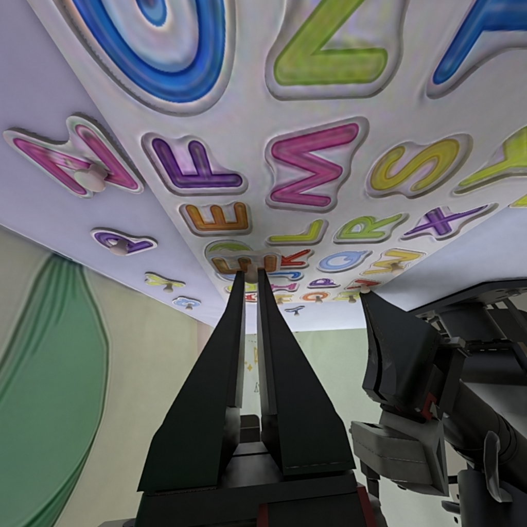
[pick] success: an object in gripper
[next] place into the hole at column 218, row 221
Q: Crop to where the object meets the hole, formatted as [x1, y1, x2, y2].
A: [100, 120, 340, 360]
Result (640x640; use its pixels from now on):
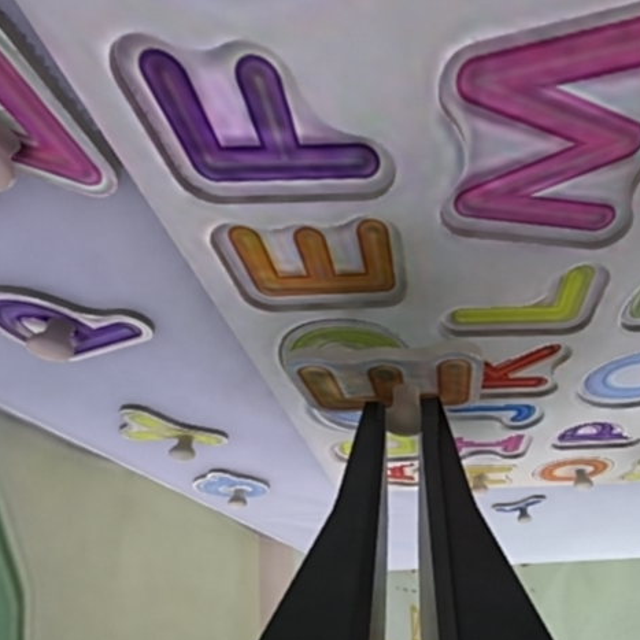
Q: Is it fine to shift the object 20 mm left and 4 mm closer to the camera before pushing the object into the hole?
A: Not yet. Swing the object's rear end 4° closer to the camera, pivoting on its leading end. Then make that move, and slide it straight in.
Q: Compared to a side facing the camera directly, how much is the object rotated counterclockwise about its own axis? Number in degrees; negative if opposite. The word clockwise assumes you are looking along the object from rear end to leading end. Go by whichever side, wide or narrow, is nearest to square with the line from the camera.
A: +8
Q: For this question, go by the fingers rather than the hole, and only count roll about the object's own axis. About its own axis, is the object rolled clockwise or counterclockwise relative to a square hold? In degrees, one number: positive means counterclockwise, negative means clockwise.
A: +7
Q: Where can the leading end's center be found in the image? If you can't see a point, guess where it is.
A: (389, 375)
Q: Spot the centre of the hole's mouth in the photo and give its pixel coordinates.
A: (316, 270)
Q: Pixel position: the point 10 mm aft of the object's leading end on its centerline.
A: (388, 413)
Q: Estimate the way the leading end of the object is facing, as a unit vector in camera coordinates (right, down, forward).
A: [-0.03, -0.90, 0.44]
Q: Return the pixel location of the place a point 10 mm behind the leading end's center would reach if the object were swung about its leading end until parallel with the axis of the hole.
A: (388, 412)
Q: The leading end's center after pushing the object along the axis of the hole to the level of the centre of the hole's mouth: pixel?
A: (391, 291)
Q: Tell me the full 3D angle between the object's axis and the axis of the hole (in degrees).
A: 4
